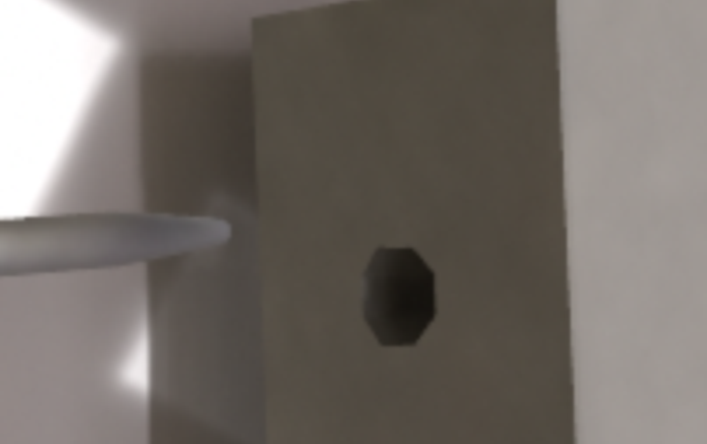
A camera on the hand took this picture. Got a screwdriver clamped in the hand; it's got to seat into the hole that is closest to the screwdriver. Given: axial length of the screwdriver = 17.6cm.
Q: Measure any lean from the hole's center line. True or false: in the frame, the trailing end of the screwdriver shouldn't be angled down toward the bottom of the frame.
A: True
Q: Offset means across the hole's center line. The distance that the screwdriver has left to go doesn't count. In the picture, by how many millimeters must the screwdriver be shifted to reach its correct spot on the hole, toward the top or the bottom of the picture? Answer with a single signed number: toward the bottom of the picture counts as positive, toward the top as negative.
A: +8 mm
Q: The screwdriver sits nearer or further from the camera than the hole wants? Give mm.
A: Further, 3 mm.
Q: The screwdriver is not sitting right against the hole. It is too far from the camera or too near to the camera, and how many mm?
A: Too far from the camera, by 3 mm.
